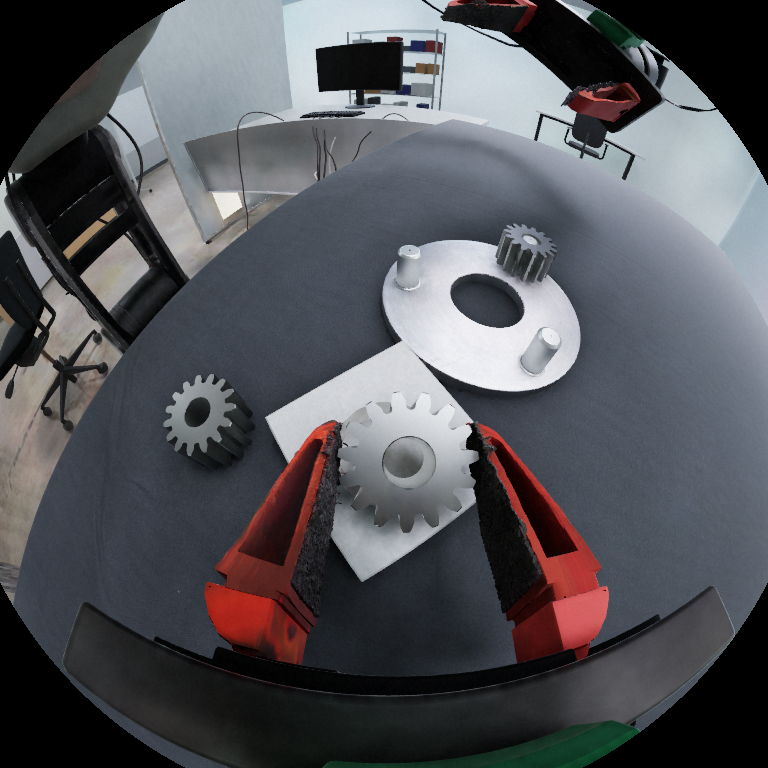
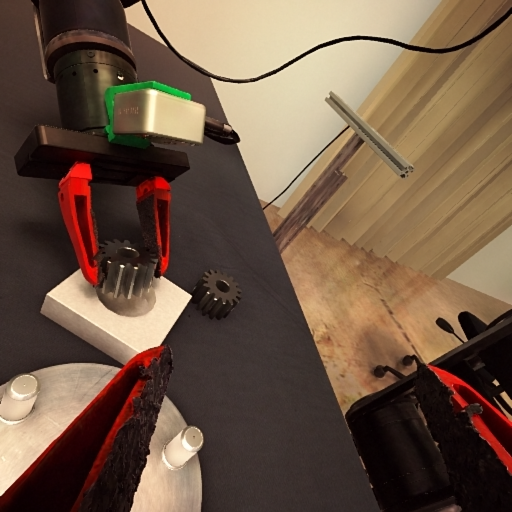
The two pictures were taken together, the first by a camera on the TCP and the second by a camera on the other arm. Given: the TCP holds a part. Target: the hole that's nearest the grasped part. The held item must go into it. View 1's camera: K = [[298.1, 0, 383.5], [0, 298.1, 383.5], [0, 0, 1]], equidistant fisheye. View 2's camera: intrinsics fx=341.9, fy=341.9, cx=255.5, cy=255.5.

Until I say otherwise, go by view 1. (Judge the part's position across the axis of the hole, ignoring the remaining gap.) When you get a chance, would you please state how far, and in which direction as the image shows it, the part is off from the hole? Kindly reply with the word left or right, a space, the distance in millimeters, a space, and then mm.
right 6.3 mm
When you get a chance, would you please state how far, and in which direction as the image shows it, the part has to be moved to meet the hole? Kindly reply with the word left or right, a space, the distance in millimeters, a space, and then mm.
left 6.3 mm
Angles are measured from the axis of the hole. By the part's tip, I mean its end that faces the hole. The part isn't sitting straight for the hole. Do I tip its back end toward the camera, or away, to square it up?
Away
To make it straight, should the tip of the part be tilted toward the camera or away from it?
The tip should be tilted 18.6° toward the camera.
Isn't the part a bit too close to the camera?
Yes
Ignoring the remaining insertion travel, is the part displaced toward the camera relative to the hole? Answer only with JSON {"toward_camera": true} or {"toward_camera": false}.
{"toward_camera": true}
